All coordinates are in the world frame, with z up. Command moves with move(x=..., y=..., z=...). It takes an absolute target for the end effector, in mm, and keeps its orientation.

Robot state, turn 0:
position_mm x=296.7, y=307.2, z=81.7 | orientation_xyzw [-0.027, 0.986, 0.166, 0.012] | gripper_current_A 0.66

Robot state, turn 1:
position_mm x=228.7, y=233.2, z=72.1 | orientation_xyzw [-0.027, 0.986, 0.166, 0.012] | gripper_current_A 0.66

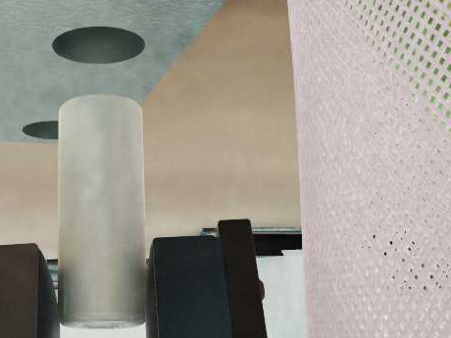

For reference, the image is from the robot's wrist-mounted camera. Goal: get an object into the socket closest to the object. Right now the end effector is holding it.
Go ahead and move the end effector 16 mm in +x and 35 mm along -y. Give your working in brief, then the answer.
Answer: Now at x=228.7, y=233.2, z=72.1
Move by x=16.0, y=-35.0, z=0.0
x: 228.7 + 16.0 = 244.7
y: 233.2 - 35.0 = 198.2
z: 72.1 + 0.0 = 72.1
Answer: move(x=244.7, y=198.2, z=72.1)
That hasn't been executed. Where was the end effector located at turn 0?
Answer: x=296.7, y=307.2, z=81.7
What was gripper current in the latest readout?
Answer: 0.66 A
